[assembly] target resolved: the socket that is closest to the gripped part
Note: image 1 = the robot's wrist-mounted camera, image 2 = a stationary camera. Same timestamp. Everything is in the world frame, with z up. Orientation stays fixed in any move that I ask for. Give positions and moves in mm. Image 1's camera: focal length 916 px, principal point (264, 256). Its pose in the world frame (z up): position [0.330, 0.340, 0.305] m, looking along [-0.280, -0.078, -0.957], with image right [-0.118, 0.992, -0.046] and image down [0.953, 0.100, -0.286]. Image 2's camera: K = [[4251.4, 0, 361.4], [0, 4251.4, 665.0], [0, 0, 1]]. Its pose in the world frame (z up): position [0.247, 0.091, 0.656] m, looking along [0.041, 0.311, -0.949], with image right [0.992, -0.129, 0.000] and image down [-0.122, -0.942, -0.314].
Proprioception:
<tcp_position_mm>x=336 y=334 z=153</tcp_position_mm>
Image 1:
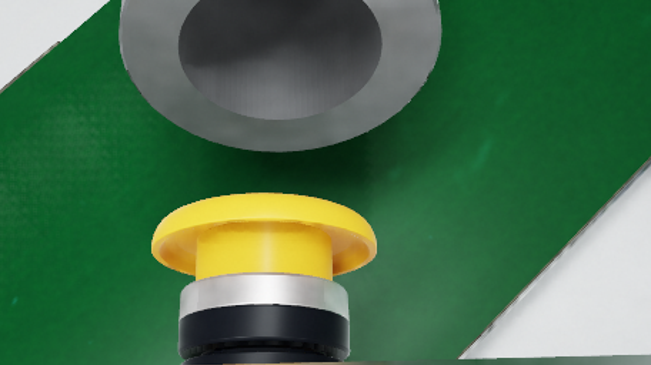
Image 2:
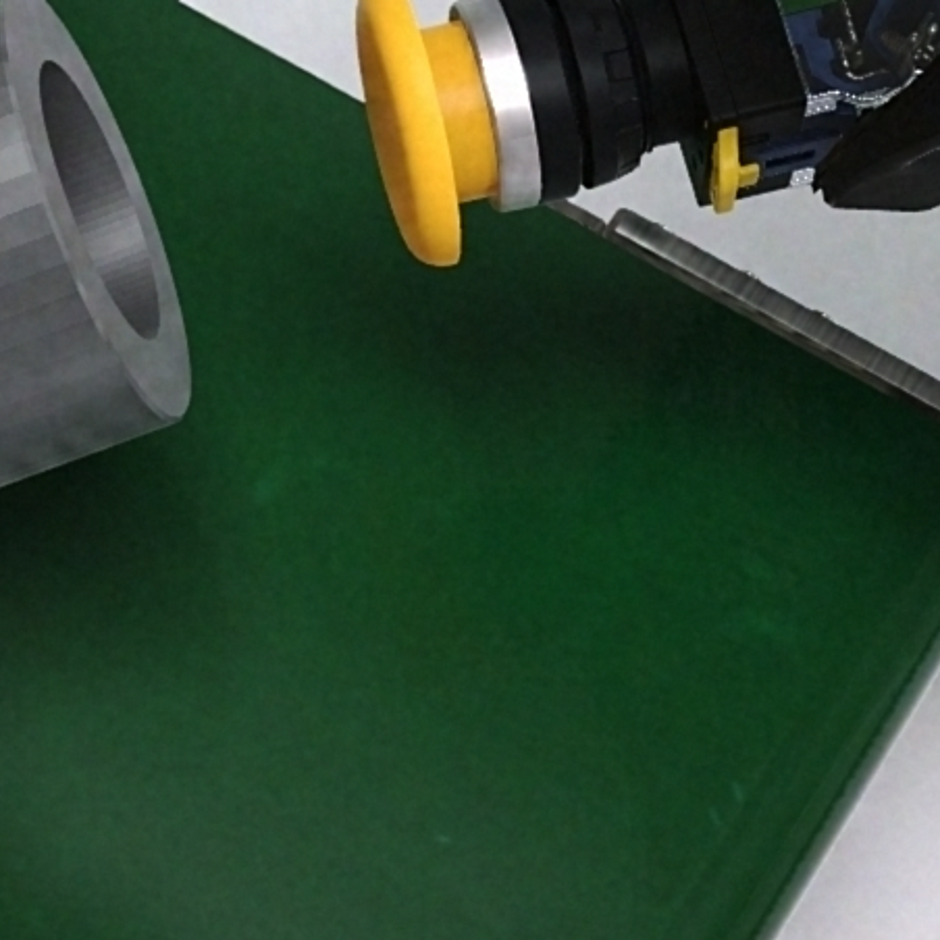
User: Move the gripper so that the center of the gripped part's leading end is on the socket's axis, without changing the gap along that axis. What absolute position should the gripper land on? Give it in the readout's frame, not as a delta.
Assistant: x=335 y=337 z=156
